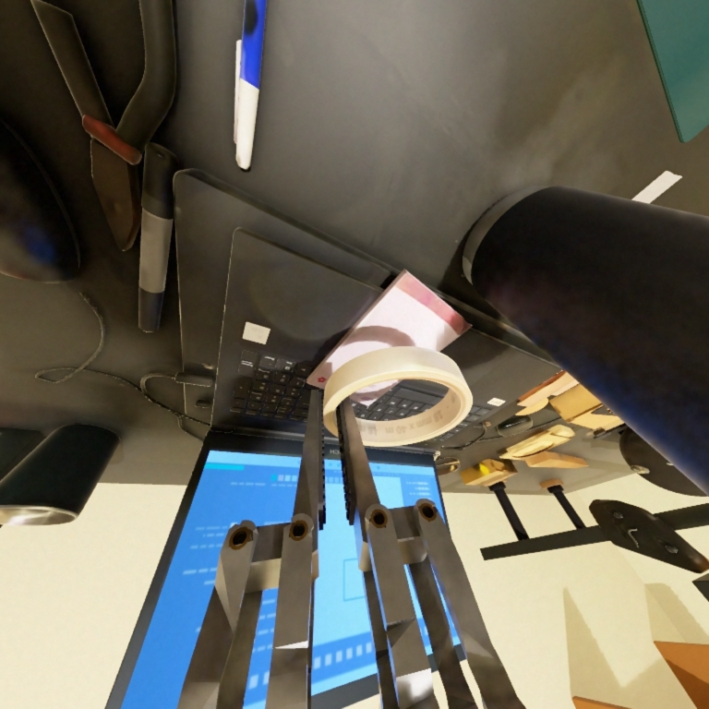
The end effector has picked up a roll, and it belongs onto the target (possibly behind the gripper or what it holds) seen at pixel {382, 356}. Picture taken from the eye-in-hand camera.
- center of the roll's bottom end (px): (390, 393)
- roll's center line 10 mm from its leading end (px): (392, 405)
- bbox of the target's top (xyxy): [304, 270, 473, 406]
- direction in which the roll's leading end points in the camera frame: [-0.02, -0.69, 0.72]
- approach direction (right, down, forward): [-0.11, -0.69, 0.72]
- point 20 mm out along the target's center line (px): (387, 373)
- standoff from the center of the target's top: 49 mm
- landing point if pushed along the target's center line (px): (378, 348)

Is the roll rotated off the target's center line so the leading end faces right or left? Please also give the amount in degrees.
5° right

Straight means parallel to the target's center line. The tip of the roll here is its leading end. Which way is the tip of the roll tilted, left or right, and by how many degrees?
Right, 5 degrees

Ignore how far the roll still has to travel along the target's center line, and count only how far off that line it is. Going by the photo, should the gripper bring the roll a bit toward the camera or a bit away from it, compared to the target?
A bit away from the camera, 13 mm.
